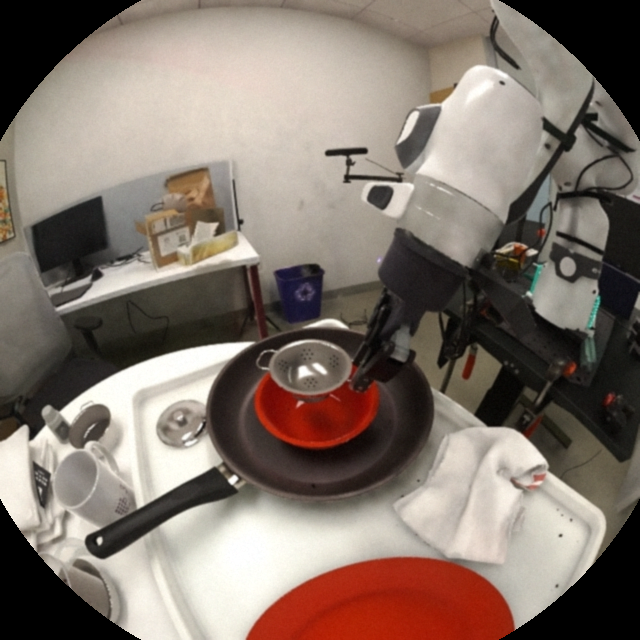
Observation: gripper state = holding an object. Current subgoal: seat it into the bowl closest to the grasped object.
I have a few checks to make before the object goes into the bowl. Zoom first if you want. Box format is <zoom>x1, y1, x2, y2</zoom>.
<zoom>180, 290, 390, 500</zoom>
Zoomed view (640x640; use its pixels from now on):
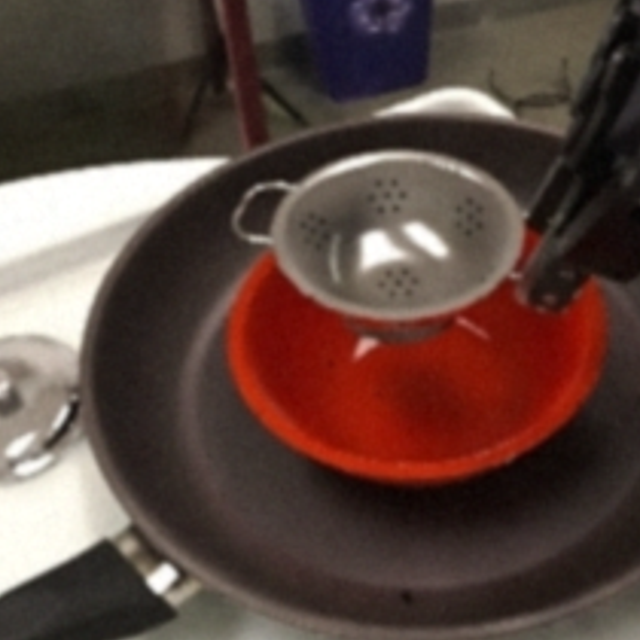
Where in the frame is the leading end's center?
(398, 294)
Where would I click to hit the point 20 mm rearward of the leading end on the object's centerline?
(397, 261)
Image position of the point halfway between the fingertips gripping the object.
(540, 265)
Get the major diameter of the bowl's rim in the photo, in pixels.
359
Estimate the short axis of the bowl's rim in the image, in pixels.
265
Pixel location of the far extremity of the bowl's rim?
(407, 200)
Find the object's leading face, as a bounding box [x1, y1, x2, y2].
[333, 249, 464, 344]
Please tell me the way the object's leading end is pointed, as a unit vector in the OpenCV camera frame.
[0.00, 0.85, 0.52]
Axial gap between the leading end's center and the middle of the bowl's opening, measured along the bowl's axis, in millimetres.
4 mm
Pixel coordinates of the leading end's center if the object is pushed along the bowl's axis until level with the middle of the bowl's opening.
(399, 300)
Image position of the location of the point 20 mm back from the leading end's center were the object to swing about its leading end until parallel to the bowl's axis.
(396, 260)
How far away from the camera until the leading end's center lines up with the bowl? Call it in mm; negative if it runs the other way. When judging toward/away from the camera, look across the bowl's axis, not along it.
-9
